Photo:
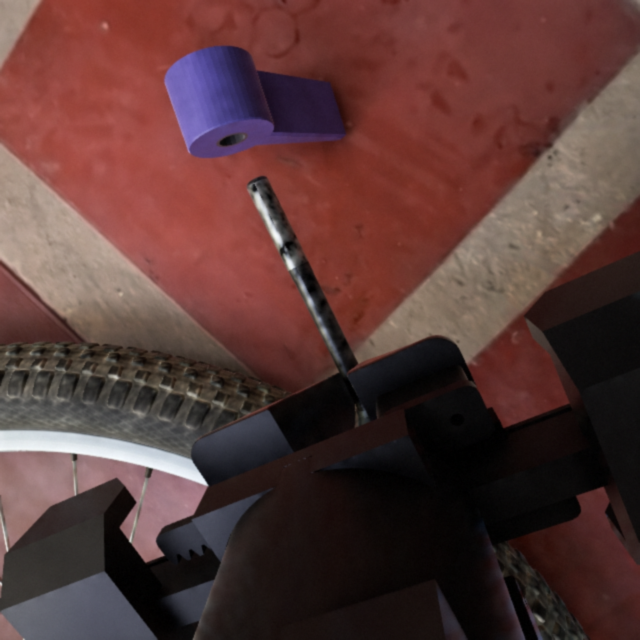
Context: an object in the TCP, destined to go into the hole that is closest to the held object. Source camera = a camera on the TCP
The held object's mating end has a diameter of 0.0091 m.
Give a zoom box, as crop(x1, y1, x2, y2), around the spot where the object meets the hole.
crop(160, 100, 340, 280)
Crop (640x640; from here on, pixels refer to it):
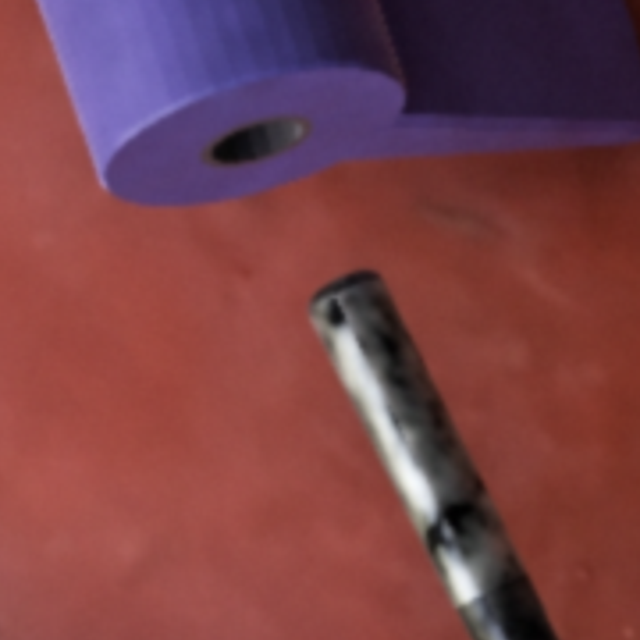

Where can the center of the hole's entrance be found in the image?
(256, 142)

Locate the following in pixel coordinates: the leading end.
(340, 286)

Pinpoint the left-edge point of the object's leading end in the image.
(303, 304)

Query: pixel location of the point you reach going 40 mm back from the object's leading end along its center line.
(501, 610)

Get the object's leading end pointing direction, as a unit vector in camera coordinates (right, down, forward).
[-0.44, -0.89, -0.09]

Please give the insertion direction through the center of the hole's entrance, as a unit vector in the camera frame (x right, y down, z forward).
[-0.31, -0.95, -0.09]

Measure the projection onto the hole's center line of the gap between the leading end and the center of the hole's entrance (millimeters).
16.3 mm

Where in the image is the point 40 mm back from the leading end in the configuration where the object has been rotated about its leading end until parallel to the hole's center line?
(455, 629)

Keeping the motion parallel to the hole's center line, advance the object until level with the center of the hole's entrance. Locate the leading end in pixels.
(292, 141)

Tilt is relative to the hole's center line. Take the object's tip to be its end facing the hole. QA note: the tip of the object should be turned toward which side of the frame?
Right

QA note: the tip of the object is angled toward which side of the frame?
Left

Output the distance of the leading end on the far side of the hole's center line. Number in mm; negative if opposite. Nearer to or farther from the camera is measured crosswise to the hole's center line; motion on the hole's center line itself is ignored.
+3.2

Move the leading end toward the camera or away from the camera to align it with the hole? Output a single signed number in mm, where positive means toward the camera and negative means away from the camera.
+3.2
